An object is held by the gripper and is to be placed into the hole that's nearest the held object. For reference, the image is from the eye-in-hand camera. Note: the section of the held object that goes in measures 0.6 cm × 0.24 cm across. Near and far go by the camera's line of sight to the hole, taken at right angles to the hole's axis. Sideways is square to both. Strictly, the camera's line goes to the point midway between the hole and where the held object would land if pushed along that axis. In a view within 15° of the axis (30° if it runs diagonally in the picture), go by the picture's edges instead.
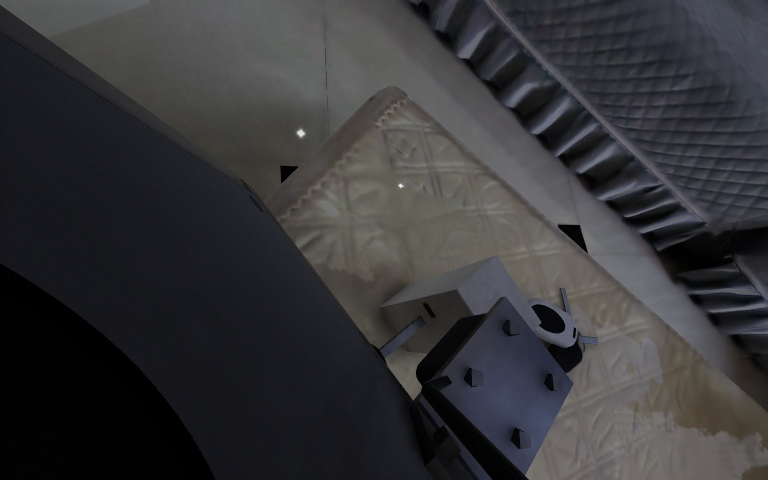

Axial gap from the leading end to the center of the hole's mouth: 5.0 mm
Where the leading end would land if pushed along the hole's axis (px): (428, 314)

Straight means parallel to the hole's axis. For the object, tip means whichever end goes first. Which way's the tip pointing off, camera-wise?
Toward the camera.

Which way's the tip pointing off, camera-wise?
Toward the camera.
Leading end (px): (422, 319)
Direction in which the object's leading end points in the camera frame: [0.77, -0.51, 0.38]

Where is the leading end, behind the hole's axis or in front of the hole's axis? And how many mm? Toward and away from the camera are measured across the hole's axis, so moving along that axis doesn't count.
3.4 mm behind

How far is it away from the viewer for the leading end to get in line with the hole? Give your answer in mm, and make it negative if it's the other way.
-3.4

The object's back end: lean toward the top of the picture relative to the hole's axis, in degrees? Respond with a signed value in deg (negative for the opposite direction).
0

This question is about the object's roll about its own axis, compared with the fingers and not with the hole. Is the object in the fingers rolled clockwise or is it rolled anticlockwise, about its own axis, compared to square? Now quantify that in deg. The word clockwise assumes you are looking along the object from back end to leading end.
Unclear from this view: somewhere between 29° clockwise and 13° anticlockwise. A closer look or another angle would help.

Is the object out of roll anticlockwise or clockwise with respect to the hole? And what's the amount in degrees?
Can't tell exactly from this view: somewhere between 41° clockwise and 1° anticlockwise. A closer look or another angle would help.
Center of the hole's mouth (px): (429, 310)
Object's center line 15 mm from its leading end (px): (402, 336)
